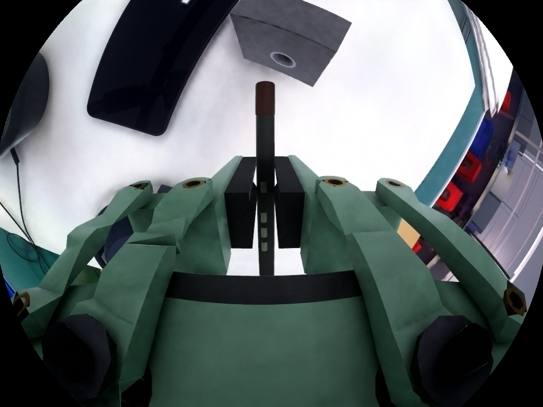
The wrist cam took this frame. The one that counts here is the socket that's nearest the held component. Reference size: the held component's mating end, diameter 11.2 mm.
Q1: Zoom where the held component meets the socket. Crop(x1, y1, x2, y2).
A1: crop(180, 40, 330, 190)
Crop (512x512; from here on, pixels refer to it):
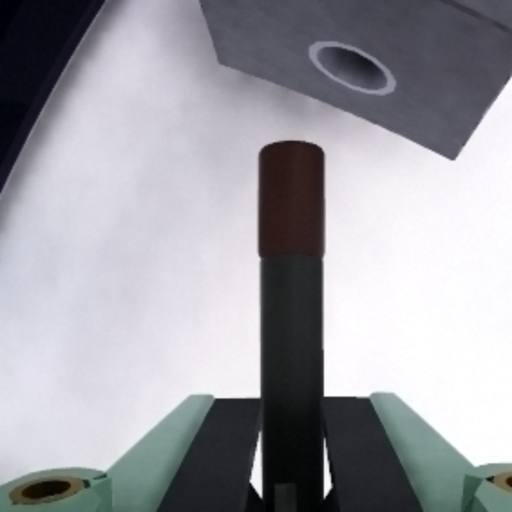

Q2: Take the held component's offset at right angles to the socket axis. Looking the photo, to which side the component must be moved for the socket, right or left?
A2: Right
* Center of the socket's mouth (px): (351, 68)
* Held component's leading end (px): (291, 148)
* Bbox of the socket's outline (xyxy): [316, 46, 387, 89]
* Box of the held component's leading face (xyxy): [258, 137, 324, 158]
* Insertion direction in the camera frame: [0.43, -0.87, -0.24]
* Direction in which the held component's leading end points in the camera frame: [0.00, -0.96, -0.28]
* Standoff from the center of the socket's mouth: 19.0 mm
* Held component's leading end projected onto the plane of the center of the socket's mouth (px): (340, 63)
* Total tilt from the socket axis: 26°
